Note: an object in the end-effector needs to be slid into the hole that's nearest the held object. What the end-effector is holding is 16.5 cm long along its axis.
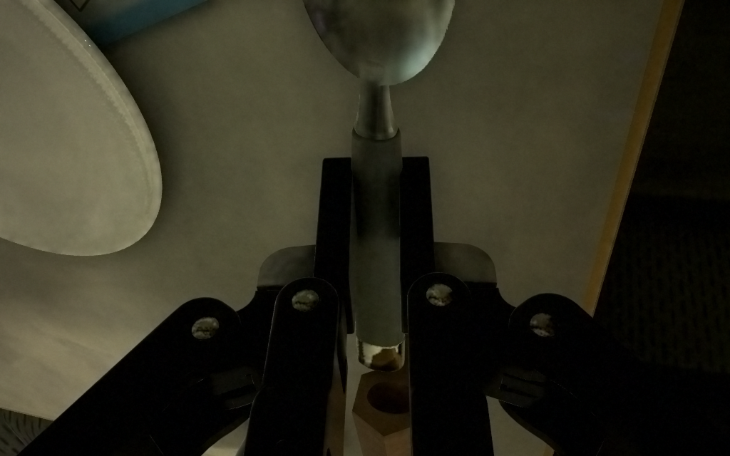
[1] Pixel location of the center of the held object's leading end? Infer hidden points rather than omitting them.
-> [380, 360]
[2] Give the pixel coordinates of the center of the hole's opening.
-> [391, 397]
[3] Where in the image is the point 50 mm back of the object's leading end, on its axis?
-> [378, 267]
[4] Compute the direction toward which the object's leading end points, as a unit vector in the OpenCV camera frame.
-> [0.03, 0.67, 0.74]
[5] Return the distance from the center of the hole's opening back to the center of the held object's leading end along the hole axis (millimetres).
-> 9 mm
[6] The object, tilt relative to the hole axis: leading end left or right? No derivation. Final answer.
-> Left
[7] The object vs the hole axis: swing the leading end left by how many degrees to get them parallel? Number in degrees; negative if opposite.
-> -4.4
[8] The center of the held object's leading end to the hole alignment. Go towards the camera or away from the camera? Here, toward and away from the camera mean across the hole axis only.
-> Towards
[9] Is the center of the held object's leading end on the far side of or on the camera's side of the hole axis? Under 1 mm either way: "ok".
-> Far side
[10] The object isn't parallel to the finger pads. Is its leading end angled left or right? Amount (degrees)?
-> Left, 1.7°
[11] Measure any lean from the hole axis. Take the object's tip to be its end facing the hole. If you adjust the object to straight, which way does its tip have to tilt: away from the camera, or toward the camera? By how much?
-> Toward the camera, 2.7 degrees
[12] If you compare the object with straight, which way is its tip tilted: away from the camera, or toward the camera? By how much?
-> Away from the camera, 2.7 degrees
